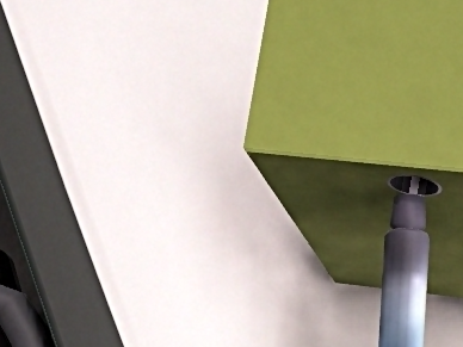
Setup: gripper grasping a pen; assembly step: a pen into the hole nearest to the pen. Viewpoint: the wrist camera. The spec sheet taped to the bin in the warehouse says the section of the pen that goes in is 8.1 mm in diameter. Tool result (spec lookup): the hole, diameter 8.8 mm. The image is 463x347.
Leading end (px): (409, 198)
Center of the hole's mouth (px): (414, 185)
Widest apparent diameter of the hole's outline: 49 px
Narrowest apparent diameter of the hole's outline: 17 px
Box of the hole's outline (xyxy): [390, 176, 438, 195]
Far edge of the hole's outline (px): (412, 194)
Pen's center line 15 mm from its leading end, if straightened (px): (395, 280)
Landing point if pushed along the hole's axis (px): (411, 185)
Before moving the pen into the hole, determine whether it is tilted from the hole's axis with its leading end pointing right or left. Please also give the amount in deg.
6 degrees left
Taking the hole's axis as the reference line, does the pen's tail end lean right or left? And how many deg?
6 degrees right
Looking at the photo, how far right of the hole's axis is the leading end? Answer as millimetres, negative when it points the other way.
-0.5
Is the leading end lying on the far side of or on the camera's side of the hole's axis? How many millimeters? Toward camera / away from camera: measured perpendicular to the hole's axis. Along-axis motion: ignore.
0.3 mm to the far side
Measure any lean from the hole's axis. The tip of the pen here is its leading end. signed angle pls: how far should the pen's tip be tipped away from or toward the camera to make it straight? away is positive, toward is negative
+3°
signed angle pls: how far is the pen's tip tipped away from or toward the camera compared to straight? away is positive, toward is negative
-3°
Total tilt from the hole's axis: 7 degrees
